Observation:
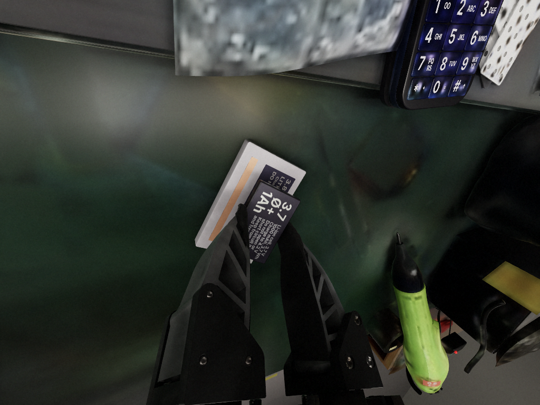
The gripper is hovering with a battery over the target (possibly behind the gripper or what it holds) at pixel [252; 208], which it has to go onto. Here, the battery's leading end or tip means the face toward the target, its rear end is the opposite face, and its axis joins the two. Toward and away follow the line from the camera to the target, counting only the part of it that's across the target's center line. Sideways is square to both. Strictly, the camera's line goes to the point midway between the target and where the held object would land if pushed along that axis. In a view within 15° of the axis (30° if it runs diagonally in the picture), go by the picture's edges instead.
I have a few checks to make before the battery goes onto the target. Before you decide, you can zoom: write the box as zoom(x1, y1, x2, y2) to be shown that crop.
zoom(160, 60, 400, 300)
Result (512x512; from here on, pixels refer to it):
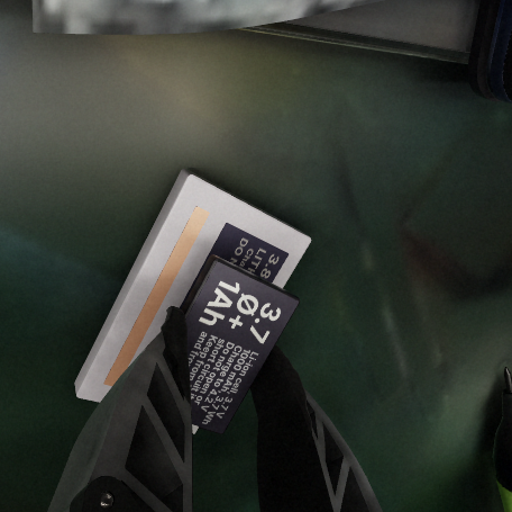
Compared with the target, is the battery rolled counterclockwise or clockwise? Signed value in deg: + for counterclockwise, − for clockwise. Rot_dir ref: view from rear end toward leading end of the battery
-1
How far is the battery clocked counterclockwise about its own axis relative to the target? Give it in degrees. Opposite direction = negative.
-1
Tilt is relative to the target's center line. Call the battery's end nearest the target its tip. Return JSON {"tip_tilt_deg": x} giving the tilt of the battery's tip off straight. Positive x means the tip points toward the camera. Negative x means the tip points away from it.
{"tip_tilt_deg": -7}
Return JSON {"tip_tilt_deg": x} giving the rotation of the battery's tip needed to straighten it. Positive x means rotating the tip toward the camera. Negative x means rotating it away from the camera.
{"tip_tilt_deg": 7}
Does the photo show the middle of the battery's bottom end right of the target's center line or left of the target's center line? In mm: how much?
0.1 mm left
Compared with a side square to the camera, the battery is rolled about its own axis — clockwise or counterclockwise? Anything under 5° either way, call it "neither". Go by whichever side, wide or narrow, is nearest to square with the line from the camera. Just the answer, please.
Counterclockwise
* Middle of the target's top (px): (196, 317)
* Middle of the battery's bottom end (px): (214, 347)
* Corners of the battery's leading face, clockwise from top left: (210, 252), (295, 294), (218, 427), (131, 401)
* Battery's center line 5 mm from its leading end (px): (219, 354)
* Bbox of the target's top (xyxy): [74, 171, 314, 425]
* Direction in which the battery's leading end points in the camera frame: [-0.33, -0.35, 0.88]
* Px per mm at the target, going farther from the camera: 2.4
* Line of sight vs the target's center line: 34°
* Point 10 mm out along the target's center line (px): (206, 331)
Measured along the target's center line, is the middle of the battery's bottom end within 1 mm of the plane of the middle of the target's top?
No
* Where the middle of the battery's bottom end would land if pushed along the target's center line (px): (196, 318)
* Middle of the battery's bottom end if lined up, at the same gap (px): (215, 346)
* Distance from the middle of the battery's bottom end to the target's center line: 0.2 mm
